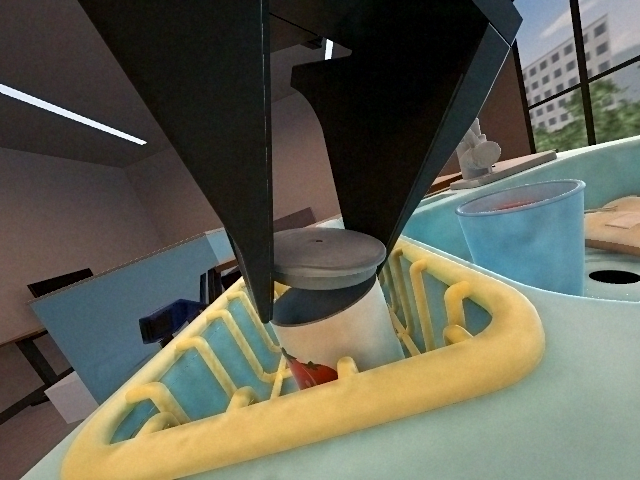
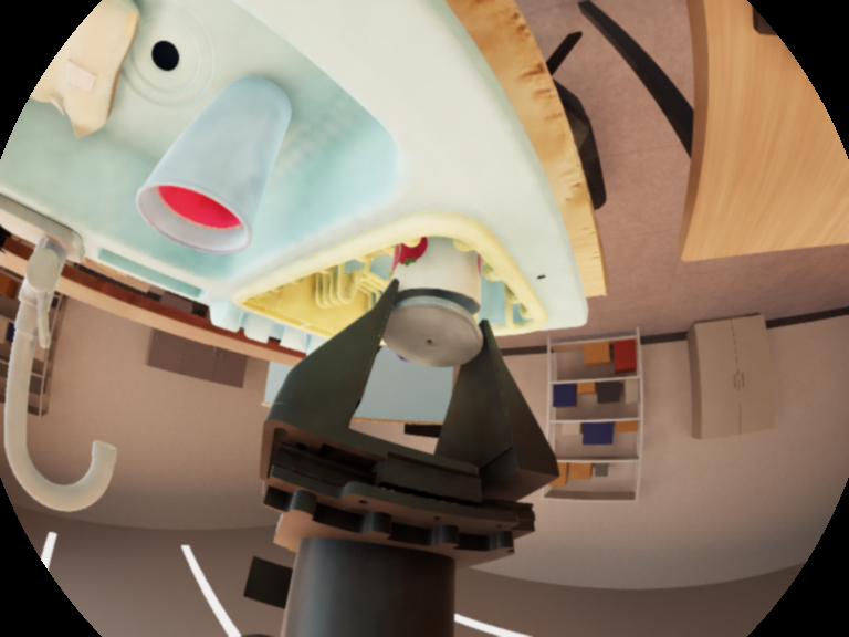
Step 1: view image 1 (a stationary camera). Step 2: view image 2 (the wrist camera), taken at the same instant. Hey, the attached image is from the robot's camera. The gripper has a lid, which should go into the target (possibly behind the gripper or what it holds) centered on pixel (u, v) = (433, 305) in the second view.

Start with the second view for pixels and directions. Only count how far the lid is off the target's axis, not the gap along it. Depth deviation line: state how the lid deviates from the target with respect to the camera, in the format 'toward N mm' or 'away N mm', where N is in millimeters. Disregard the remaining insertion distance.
toward 4.9 mm
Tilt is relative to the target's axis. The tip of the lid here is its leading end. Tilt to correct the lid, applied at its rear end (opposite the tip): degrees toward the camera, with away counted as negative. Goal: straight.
-21.6°
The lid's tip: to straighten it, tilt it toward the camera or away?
Toward, by 21.6°.
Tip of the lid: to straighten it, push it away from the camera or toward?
Toward
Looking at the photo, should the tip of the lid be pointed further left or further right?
It should be pointed further left.
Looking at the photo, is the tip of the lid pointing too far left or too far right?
It's pointing too far right.
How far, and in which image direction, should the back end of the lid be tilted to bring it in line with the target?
5.8° to the right
